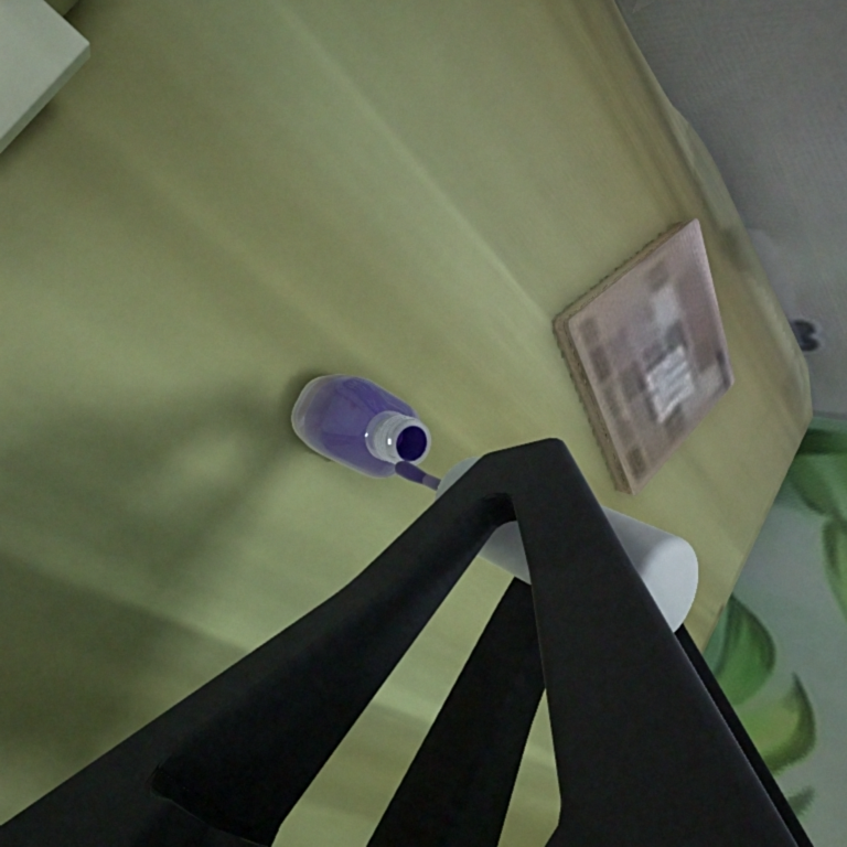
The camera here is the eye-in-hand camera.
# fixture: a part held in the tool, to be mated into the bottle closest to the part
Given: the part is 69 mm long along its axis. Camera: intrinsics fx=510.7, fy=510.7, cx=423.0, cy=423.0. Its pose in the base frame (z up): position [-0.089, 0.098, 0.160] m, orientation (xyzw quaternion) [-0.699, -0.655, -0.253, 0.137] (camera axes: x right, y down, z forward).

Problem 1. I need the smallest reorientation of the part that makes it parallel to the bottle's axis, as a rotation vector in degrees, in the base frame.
[0, -1, 0]

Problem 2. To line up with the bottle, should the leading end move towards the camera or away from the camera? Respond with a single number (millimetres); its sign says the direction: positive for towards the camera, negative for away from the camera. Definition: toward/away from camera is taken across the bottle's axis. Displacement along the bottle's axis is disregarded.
-4.8

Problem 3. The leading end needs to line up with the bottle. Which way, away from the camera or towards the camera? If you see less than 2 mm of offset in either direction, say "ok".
Away

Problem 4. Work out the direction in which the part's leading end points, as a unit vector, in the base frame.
[-0.02, 0.00, -1.00]

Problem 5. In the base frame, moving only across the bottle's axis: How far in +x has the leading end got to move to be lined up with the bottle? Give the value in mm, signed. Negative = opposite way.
-3.7

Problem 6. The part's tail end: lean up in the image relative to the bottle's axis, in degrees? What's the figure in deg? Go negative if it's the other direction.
-1
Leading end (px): (399, 467)
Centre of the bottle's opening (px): (412, 443)
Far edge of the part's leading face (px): (406, 469)
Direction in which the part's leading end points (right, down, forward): [-0.53, -0.16, 0.83]
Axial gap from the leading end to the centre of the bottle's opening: 6.0 mm
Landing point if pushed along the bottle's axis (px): (387, 462)
